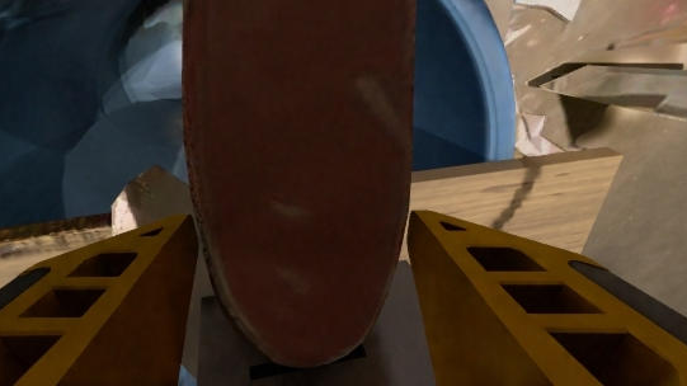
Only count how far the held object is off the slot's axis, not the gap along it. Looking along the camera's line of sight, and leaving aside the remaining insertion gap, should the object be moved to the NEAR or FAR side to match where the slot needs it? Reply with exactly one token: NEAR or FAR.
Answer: FAR
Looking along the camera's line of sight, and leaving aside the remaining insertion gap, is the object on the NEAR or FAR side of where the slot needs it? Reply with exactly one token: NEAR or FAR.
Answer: NEAR
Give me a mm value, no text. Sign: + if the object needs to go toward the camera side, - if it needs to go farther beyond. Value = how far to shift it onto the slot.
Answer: -1.9
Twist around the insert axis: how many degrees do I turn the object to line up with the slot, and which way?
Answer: 12°, counterclockwise
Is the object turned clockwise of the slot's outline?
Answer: Yes.
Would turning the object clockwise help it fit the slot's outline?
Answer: No.
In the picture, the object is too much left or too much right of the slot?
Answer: Too much left
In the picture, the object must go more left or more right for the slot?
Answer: More right
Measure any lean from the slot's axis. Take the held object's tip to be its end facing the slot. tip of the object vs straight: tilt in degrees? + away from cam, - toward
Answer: +4°
